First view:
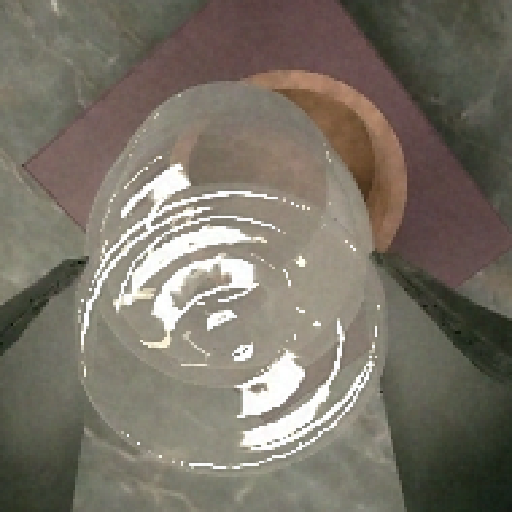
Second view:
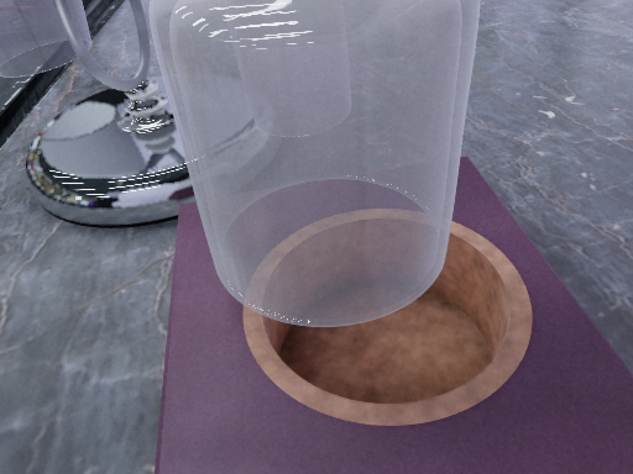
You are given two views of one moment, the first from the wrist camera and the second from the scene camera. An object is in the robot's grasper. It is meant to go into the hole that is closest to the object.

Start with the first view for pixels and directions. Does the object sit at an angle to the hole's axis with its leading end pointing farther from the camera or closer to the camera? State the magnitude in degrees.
farther, 1°

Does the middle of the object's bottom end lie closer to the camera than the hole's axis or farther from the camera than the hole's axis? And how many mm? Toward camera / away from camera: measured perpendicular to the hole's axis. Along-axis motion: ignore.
closer, 6 mm

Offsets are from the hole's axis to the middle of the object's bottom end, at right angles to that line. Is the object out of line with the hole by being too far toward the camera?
Yes

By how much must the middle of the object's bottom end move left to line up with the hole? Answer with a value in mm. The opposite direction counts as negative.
-19

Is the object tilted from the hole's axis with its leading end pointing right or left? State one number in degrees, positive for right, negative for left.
-1
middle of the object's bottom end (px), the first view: (228, 188)
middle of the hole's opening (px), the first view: (286, 193)
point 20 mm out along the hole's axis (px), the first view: (290, 210)
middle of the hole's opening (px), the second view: (381, 294)
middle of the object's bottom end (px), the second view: (328, 239)
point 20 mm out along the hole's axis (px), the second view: (381, 242)
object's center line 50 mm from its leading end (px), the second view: (318, 74)
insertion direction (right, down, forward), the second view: [0.09, 0.76, 0.65]
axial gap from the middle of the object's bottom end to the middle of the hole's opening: 11 mm
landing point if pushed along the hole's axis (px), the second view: (331, 264)
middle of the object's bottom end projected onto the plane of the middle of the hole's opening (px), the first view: (229, 180)
